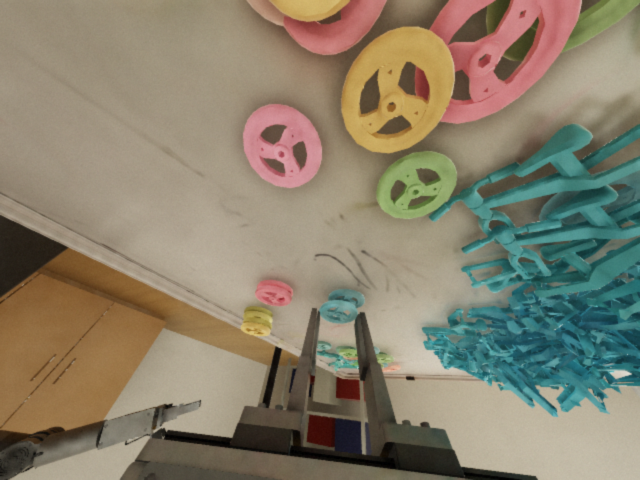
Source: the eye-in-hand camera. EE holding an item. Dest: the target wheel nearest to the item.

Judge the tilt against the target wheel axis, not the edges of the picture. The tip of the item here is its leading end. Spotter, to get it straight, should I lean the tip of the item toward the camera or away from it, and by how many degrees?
Toward the camera, 7°

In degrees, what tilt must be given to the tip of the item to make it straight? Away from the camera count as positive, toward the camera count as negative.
-7°

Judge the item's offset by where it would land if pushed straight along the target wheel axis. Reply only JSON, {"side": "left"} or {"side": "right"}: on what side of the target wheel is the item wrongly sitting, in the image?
{"side": "left"}

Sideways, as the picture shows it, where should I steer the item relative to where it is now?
Further right

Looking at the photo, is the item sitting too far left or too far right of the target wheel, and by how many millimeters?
Too far left, 6 mm
